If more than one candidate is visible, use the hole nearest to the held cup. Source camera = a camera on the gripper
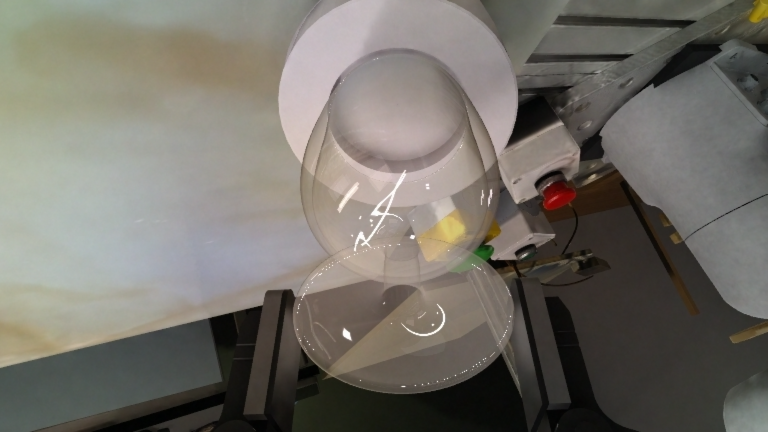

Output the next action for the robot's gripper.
Tilt the held cup's back end 5 degrees further from the camera, pivoting on its leading end. Shift the held cup 13.2 mm further from the camera. Then slide it straight in.

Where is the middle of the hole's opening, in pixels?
(397,116)

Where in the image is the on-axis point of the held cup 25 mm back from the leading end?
(398,146)

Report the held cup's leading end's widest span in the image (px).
142

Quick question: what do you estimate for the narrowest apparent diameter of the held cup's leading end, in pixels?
130

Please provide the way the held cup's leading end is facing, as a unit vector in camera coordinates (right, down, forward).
[0.01, -0.58, 0.81]

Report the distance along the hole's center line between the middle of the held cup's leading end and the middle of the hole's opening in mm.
31.5 mm

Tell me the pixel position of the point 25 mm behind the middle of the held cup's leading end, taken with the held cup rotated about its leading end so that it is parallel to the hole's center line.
(398,150)

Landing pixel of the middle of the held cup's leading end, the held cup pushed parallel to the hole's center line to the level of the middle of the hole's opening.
(397,95)
